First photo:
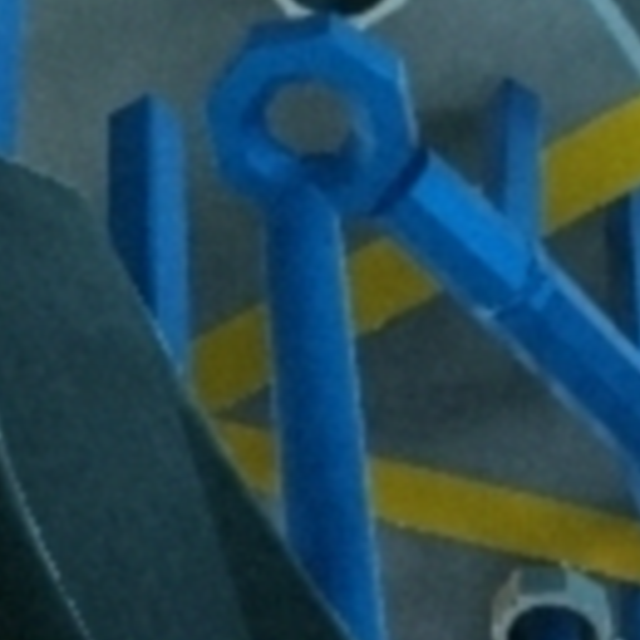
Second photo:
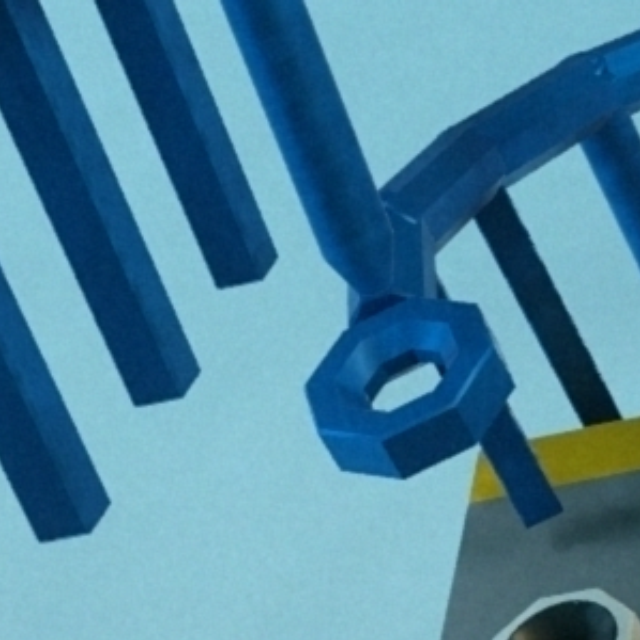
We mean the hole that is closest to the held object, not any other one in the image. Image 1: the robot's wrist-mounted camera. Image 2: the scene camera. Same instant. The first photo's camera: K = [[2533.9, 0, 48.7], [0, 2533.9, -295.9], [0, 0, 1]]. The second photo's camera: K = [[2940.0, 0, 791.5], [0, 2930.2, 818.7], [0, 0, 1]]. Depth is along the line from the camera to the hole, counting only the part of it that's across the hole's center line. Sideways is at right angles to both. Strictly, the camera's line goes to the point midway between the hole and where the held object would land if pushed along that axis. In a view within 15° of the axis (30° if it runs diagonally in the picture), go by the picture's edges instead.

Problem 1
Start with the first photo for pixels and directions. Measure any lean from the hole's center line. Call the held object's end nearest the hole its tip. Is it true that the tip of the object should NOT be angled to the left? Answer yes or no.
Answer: yes
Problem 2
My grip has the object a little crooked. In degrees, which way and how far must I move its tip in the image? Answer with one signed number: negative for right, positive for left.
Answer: -9.7°
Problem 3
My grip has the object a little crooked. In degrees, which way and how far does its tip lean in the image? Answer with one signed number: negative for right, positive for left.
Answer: 9.7°
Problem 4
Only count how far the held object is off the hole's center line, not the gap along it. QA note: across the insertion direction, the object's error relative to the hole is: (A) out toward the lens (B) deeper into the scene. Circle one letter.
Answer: B
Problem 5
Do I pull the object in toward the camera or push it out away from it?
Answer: Pull it in toward the camera, 1.7 mm.
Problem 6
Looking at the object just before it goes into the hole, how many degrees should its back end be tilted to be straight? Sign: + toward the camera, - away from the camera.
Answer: +12.1°
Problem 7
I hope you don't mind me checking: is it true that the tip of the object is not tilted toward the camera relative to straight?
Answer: No
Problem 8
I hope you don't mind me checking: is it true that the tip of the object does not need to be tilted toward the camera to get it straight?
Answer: Yes
